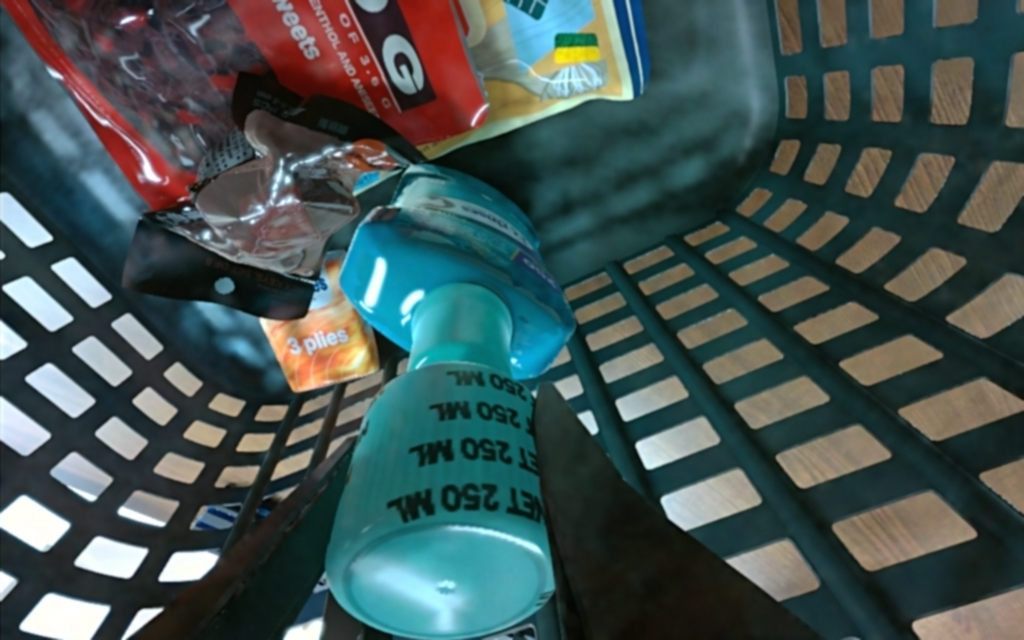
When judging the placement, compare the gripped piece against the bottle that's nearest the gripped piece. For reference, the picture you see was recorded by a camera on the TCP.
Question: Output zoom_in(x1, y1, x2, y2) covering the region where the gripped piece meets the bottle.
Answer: zoom_in(250, 250, 630, 630)
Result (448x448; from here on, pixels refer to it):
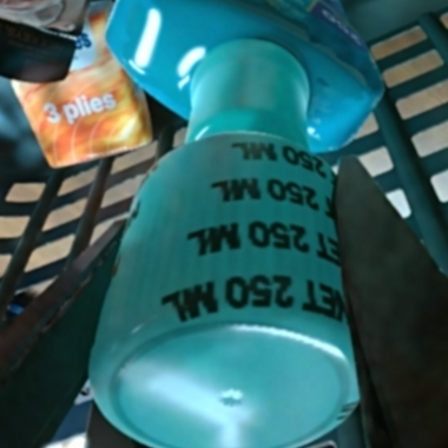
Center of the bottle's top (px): (247, 168)
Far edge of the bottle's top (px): (244, 217)
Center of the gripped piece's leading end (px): (243, 212)
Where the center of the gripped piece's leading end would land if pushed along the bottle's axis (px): (246, 156)
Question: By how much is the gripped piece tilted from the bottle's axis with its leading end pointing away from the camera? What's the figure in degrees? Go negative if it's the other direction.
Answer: -2
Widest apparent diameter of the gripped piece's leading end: 211 px
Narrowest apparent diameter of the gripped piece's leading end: 157 px
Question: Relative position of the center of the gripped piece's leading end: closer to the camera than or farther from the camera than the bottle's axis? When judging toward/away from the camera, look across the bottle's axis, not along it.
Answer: Closer
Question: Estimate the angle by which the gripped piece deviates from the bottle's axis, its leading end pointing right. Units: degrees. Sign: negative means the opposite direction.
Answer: +1
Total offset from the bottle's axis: 2.6 mm
